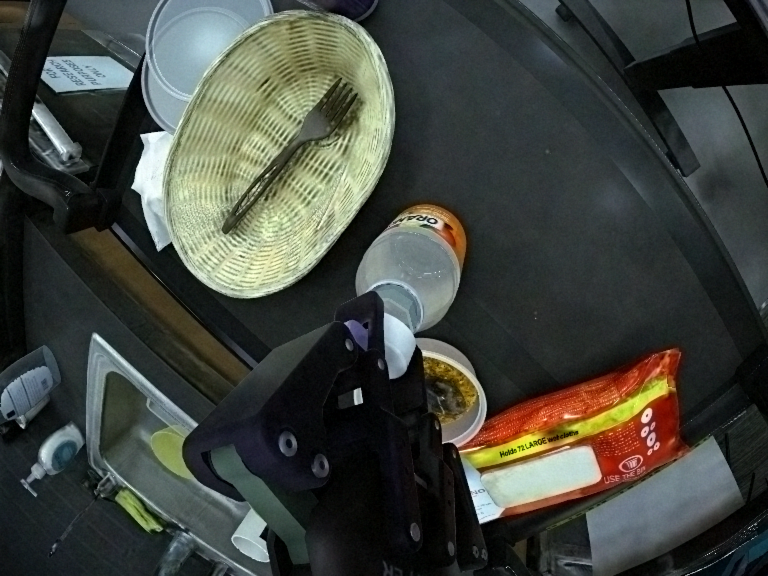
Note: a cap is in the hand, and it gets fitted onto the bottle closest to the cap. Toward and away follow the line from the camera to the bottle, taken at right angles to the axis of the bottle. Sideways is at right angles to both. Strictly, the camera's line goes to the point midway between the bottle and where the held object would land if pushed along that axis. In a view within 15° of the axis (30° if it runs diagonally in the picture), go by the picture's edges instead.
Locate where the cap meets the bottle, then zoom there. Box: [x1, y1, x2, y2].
[330, 260, 450, 380]
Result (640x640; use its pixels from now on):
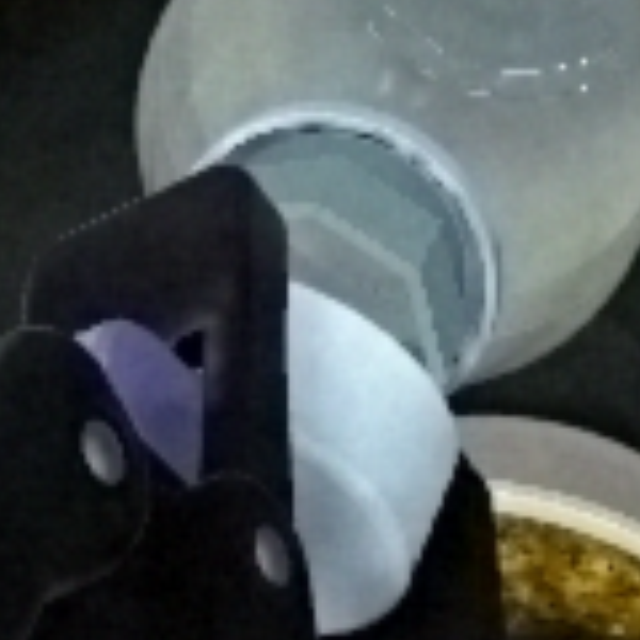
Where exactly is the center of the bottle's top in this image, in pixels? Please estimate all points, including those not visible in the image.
[291, 344]
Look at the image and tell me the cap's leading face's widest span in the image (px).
394 px
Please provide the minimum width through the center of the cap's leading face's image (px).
221 px
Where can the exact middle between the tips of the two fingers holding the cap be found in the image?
[271, 366]
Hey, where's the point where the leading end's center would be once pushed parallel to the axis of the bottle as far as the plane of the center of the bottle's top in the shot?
[294, 347]
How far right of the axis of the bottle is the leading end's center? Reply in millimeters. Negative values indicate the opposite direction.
0.4
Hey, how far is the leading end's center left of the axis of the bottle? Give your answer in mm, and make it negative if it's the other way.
-0.4
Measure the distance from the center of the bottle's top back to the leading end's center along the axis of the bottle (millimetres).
9.1 mm
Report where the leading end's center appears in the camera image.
[269, 398]
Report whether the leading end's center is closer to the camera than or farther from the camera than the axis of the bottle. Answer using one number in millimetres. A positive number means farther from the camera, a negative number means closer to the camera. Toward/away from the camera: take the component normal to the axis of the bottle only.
0.1
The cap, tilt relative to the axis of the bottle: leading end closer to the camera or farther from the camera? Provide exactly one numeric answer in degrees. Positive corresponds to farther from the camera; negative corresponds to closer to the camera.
-22
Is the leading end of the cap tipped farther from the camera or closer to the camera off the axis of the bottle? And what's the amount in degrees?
closer, 22°
